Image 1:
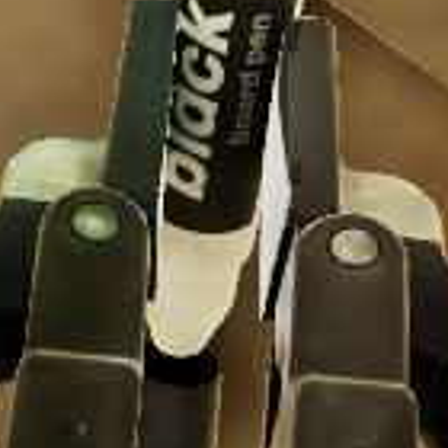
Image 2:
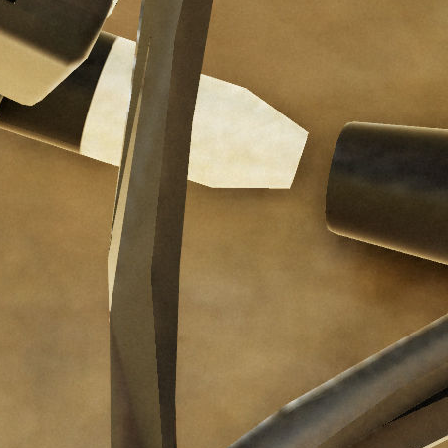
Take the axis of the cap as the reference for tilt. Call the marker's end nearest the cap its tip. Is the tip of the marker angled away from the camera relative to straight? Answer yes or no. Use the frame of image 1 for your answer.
yes
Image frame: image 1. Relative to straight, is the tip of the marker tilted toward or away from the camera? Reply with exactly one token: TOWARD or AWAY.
AWAY
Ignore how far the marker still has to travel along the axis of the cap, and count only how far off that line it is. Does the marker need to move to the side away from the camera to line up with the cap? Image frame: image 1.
Yes
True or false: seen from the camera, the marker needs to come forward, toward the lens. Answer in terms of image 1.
False
